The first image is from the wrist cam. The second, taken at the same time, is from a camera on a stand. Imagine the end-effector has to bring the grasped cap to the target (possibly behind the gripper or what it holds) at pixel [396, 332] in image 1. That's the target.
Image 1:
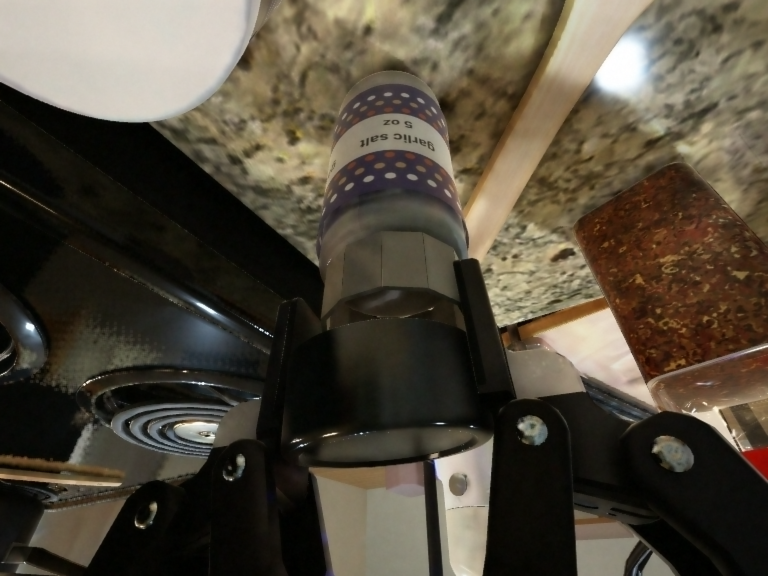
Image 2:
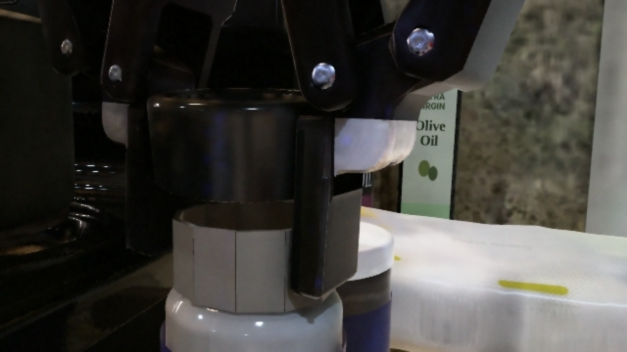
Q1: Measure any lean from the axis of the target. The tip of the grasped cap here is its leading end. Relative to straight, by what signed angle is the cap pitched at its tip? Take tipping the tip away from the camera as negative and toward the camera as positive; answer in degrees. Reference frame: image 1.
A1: +6°

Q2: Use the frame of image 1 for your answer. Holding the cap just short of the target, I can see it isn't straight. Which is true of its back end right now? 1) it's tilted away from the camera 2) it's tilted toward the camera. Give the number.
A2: 1

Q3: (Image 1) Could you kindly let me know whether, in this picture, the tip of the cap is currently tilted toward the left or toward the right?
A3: The tip is tilted toward the left.

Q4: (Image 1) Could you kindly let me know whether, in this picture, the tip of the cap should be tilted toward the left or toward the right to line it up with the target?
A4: The tip should be tilted toward the right.

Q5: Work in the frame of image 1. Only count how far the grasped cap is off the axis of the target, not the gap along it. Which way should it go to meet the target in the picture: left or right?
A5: Right
